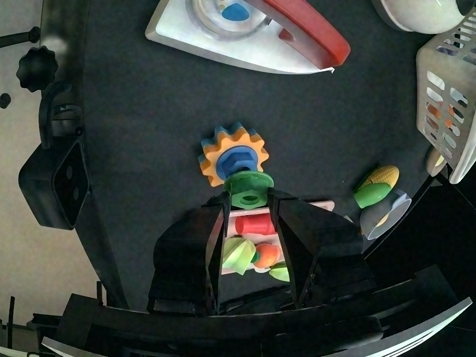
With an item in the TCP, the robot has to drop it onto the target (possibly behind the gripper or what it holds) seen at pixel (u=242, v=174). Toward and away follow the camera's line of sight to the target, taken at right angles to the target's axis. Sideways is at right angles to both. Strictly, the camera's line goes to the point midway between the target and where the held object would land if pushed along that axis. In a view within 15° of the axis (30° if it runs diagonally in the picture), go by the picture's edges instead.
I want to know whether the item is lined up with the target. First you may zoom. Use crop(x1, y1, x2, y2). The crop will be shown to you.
crop(190, 130, 290, 230)
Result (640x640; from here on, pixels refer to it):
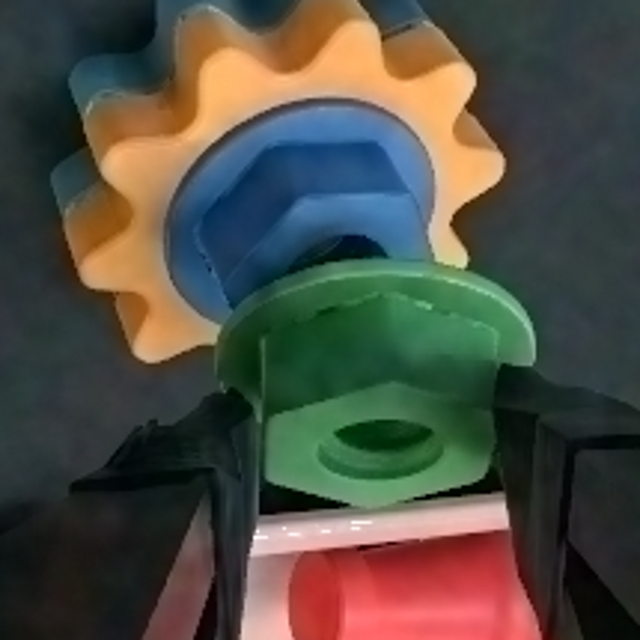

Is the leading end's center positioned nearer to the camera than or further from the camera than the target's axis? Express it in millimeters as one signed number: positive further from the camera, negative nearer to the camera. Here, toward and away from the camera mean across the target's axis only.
-0.3

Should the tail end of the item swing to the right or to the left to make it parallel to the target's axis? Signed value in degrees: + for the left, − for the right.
-21

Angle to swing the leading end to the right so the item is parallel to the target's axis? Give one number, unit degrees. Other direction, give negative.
-21

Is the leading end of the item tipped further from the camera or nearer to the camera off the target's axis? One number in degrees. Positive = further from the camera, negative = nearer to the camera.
-6

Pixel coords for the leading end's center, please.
(374, 349)

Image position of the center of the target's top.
(335, 281)

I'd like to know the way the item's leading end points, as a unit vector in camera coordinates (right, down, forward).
[-0.02, -0.82, 0.56]

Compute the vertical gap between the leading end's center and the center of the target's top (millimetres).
12.1 mm

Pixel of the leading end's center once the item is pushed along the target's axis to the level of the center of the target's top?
(335, 278)
